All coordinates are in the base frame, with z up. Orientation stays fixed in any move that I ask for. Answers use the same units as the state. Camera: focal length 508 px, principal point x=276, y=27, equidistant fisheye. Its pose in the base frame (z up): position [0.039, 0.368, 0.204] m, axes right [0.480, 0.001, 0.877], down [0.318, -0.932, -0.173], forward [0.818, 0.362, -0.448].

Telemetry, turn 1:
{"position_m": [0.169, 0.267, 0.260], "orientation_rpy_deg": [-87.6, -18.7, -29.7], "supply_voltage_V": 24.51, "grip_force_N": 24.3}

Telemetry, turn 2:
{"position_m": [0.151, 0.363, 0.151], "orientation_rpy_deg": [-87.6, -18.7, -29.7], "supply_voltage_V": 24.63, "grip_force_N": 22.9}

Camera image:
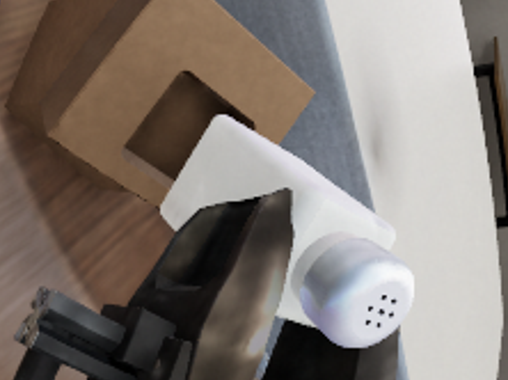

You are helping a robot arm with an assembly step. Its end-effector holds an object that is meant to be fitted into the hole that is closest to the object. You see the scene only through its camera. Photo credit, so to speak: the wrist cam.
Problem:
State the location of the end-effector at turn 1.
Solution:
[0.169, 0.267, 0.260]
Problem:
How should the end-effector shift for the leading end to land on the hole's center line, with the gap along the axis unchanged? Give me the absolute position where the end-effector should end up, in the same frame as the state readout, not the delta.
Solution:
[0.146, 0.368, 0.151]
